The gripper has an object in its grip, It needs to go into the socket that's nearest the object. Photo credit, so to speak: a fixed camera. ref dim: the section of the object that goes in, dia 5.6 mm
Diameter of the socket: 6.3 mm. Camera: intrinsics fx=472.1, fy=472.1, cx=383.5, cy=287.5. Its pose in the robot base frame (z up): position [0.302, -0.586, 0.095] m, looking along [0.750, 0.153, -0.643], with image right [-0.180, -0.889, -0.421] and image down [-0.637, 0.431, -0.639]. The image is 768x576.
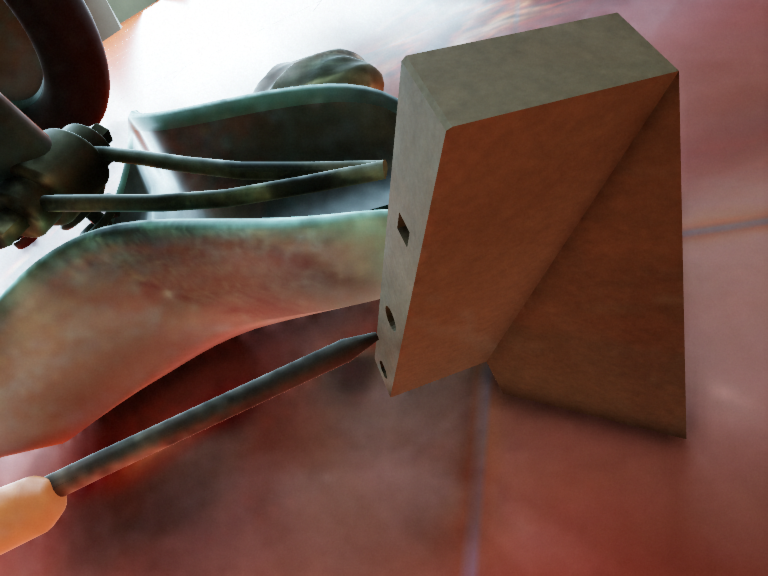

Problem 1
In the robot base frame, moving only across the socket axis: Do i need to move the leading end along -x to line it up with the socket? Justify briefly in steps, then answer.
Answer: Move toward the bottom of the picture ≈ -2.8 mm, along [-0.72, 0.11, -0.69]
Move to the far side ≈ -5.4 mm, along [0.67, 0.38, -0.64]
x: -2.8 × -0.72 + -5.4 × 0.67 = -1.6 mm
Answer: yes
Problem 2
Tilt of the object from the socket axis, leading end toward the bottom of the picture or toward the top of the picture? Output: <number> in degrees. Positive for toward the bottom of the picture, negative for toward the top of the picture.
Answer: -5
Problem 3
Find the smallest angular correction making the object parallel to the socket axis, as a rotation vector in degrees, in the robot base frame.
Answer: [8, 1, 0]
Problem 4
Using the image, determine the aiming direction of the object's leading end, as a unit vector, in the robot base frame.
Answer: [0.19, -0.96, -0.22]
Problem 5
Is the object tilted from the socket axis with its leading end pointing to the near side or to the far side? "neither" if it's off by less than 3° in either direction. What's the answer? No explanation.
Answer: near side
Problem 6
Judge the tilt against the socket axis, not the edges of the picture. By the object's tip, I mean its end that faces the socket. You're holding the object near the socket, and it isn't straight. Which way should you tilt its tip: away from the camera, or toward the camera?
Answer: away
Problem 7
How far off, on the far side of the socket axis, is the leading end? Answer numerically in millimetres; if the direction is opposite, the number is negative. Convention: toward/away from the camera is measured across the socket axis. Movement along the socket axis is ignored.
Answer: 5.4
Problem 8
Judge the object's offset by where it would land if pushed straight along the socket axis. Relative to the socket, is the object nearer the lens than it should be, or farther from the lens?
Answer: Farther
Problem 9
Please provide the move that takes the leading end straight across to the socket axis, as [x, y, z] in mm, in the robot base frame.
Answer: [-1.7, -2.4, 5.4]
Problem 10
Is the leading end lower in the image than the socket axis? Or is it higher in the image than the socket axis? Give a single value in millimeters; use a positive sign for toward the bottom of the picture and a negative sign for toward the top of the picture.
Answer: 2.8
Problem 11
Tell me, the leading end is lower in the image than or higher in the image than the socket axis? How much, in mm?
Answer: lower, 2.8 mm
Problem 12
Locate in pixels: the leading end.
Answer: (377, 335)
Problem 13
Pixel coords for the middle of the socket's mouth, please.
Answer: (390, 318)
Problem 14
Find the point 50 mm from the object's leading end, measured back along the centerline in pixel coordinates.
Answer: (174, 427)
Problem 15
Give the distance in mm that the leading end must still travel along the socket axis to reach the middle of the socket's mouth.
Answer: 3.2 mm
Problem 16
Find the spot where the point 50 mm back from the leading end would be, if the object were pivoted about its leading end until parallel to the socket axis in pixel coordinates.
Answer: (160, 410)
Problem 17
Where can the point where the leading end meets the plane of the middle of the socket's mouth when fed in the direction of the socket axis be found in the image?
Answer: (389, 331)
